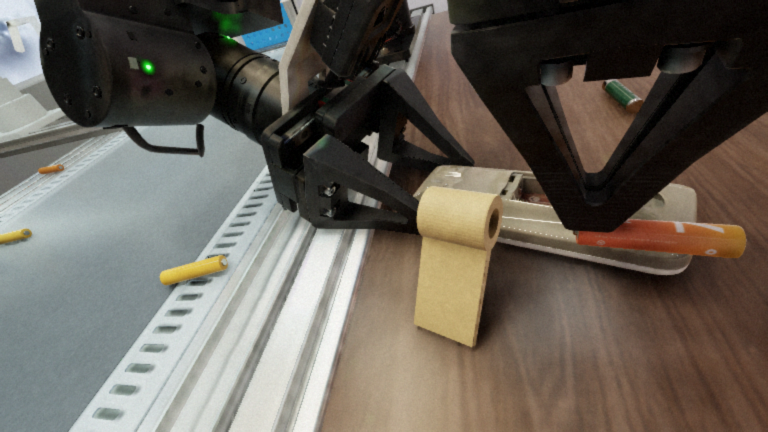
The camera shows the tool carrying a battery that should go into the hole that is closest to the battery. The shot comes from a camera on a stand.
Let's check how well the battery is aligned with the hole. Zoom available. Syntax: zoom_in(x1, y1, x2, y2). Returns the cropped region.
zoom_in(420, 10, 740, 330)
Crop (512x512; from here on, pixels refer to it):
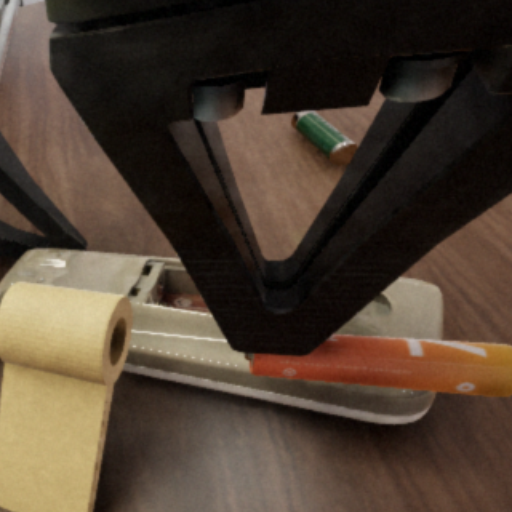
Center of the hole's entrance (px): (118, 341)
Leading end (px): (245, 351)
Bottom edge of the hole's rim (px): (113, 365)
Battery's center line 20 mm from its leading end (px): (354, 359)
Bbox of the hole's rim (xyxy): [109, 316, 126, 365]
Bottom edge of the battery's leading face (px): (243, 373)
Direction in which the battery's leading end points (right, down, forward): [-0.91, -0.07, 0.40]
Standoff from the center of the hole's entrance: 27.4 mm
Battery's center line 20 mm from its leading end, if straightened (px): (356, 370)
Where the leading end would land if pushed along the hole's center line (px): (122, 330)
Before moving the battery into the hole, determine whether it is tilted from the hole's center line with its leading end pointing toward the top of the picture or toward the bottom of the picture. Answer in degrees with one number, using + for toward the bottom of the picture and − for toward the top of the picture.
+6
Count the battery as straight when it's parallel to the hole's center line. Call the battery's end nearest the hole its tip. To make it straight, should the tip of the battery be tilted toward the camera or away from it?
The tip should be tilted 10° away from the camera.
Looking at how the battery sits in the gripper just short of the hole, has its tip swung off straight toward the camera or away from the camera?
Its tip has swung 10° toward the camera.
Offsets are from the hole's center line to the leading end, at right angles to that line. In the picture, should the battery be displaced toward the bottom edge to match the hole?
Yes
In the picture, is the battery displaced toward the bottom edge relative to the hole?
No
